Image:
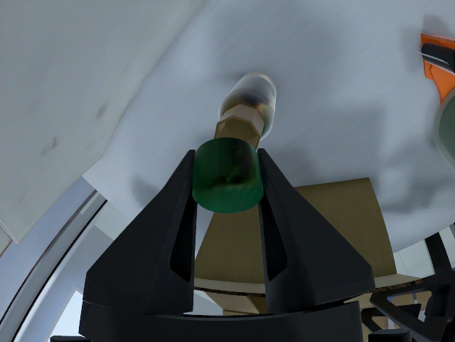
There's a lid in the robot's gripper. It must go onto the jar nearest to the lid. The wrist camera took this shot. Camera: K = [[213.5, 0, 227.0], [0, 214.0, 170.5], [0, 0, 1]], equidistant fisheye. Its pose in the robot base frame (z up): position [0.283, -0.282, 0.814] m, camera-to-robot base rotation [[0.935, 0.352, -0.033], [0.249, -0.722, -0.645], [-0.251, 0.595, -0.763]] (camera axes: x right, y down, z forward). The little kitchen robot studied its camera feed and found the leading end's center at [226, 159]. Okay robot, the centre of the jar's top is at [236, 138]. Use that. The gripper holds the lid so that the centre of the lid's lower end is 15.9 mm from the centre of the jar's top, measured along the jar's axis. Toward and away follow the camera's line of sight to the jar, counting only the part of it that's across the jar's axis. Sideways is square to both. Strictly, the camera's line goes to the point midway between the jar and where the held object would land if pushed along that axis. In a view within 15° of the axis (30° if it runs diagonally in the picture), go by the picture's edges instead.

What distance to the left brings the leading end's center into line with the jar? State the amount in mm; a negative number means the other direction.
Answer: -0.2
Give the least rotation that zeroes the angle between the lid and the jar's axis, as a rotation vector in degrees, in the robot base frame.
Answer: [-11, -19, 0]
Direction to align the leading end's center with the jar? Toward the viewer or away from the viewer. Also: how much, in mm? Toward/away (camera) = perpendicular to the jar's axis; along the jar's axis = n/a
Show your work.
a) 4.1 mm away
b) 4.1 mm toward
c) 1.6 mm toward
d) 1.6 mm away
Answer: Leading end at [226, 159], jar at [236, 138]
Gap along the axis ≈ 15.9 mm
Pushed straight on, it lands at [233, 143]
Its miss has a component of 6.3 px away from the viewer
Scale that way ≈ 1.52 px/mm
Offset = 6.3 / 1.52 = 4.1 mm
Final answer: b
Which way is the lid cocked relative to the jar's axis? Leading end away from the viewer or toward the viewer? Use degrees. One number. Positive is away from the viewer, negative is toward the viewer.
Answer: -9
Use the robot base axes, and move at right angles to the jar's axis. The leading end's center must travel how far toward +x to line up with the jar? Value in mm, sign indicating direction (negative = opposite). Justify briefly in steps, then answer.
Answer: Move to the right ≈ 0.2 mm, along [1.00, -0.09, 0.00]
Move away from the viewer ≈ -4.2 mm, along [-0.09, -1.00, 0.00]
x: 0.2 × 1.0 + -4.2 × -0.09 = 0.6 mm
Final answer: 0.6
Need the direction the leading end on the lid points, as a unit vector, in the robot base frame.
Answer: [-0.32, 0.18, -0.93]
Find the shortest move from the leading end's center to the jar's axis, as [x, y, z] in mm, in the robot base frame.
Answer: [0.6, 4.1, 0.0]
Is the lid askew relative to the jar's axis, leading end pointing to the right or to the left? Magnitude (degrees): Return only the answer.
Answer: Left, 20°
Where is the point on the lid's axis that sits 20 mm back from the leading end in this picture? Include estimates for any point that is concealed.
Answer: [227, 194]
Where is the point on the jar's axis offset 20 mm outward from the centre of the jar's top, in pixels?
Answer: [227, 158]
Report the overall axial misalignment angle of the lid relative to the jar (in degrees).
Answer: 22°
